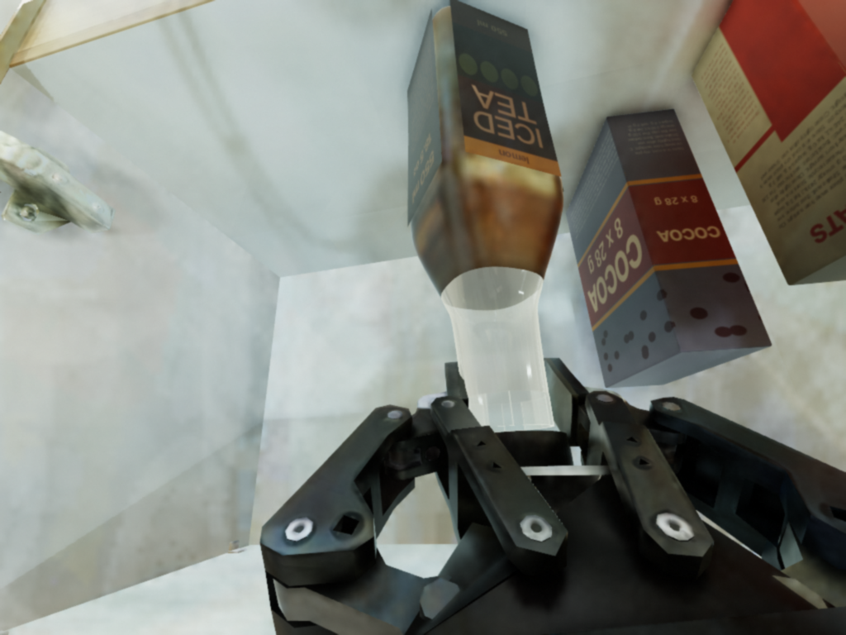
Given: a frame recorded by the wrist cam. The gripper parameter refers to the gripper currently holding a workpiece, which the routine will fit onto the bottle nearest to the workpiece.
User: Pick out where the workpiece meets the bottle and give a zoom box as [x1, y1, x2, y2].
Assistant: [410, 380, 580, 550]
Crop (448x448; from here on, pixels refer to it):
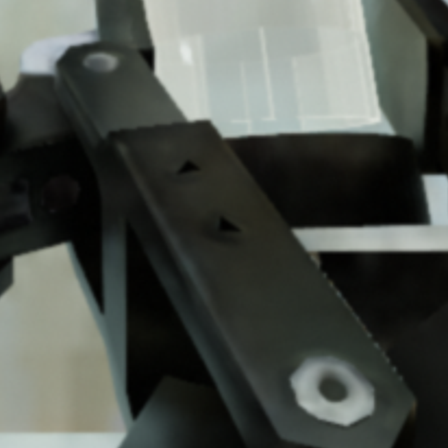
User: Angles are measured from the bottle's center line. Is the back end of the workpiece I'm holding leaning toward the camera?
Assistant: Yes.
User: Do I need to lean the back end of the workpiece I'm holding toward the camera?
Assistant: No.
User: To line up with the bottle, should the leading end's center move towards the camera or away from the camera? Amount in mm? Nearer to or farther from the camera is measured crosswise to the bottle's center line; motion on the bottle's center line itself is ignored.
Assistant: Hard to tell from this view: somewhere between 11.0 mm towards and 12.0 mm away. A closer look or another angle would help.
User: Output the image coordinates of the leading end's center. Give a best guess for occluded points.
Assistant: [274, 151]
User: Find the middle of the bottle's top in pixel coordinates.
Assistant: [259, 128]
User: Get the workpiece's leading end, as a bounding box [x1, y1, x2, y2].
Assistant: [141, 132, 414, 166]
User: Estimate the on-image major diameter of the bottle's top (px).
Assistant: 238 px
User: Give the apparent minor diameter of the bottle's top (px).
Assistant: 14 px
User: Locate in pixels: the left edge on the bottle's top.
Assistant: [143, 135]
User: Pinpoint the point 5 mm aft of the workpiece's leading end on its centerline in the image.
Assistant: [278, 186]
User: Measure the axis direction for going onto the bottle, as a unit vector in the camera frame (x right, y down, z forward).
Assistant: [-0.04, -0.93, 0.36]
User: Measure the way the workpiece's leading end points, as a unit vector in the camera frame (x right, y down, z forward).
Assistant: [-0.02, -0.90, 0.43]
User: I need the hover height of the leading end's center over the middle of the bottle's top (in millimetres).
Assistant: 3.3 mm
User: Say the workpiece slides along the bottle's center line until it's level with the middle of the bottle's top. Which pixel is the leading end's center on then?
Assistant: [271, 128]
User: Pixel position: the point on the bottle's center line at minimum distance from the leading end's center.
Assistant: [262, 151]
